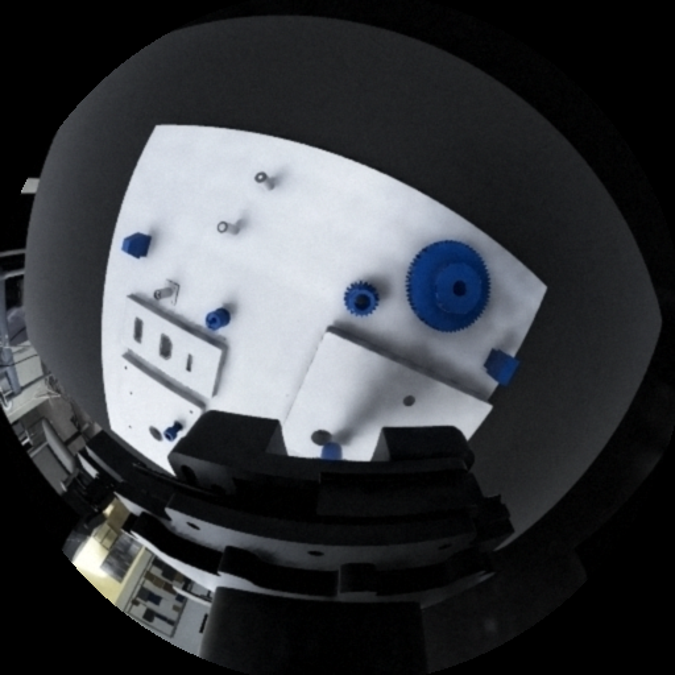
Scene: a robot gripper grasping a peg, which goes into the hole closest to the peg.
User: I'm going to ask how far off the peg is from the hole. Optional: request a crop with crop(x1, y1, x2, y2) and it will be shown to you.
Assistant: crop(280, 390, 420, 530)
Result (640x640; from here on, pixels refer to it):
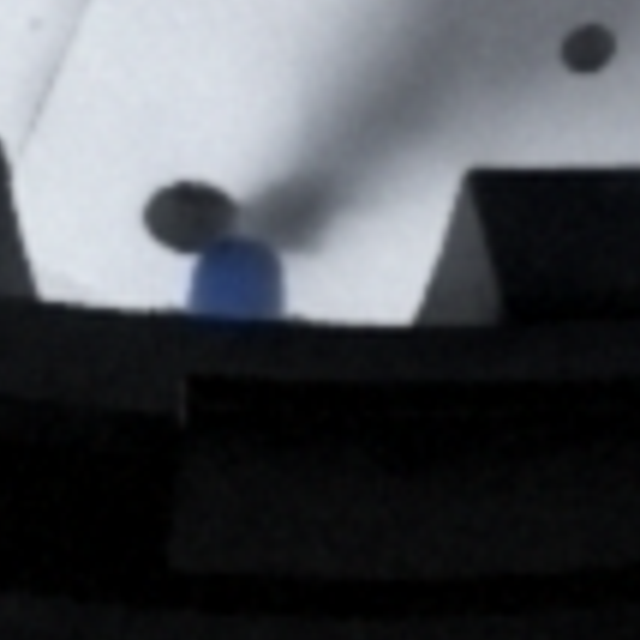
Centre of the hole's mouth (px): (192, 219)
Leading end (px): (237, 278)
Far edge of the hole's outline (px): (189, 255)
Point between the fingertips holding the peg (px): (229, 332)
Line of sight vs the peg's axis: 24°
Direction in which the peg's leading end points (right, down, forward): [0.01, 0.06, 1.00]
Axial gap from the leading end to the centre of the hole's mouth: 7.9 mm
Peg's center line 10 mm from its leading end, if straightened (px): (234, 320)
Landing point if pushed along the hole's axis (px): (240, 248)

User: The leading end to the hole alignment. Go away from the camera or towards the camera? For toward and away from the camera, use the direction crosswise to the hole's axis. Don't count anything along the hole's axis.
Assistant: Towards

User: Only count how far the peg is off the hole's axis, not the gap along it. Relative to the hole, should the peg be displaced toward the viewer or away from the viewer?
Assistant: Toward the viewer

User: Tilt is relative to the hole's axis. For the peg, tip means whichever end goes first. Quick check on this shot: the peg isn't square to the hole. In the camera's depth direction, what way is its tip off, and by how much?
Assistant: Away from the camera, 20°
